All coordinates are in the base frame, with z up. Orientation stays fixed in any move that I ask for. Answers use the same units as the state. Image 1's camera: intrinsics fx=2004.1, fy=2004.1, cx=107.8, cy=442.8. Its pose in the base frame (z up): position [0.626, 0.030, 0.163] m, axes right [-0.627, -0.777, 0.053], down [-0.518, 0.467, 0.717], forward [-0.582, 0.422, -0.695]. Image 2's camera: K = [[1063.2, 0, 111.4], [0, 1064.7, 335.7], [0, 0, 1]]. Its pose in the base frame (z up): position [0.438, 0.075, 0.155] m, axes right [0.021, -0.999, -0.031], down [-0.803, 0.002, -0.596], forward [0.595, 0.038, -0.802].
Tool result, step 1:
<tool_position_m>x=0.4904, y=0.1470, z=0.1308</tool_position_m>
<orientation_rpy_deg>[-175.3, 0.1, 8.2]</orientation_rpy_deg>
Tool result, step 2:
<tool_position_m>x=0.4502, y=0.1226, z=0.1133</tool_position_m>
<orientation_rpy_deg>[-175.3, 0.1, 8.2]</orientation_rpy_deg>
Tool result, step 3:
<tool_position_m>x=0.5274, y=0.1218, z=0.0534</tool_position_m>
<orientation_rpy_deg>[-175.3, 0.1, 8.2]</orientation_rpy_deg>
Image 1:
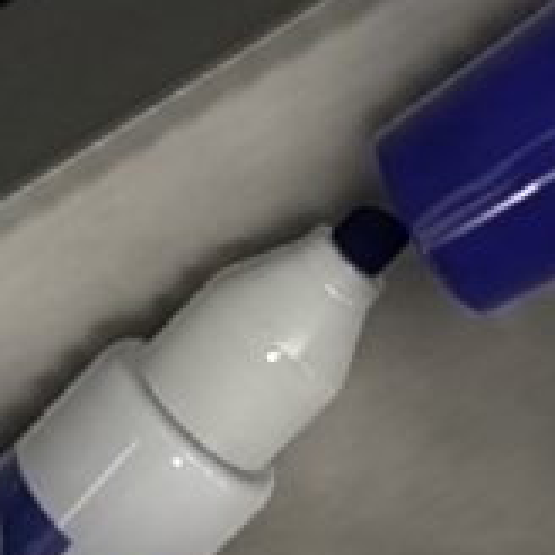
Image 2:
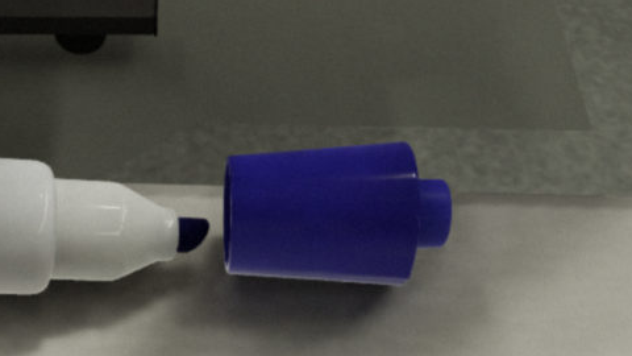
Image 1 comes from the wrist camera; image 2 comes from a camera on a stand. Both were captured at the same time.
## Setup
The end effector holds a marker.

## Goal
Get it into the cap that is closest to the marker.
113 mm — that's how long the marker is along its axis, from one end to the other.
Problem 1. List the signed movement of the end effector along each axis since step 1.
x=0.0370, y=-0.0252, z=-0.0774
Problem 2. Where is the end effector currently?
x=0.5274, y=0.1218, z=0.0534
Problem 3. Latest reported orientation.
[-175.3, 0.1, 8.2]
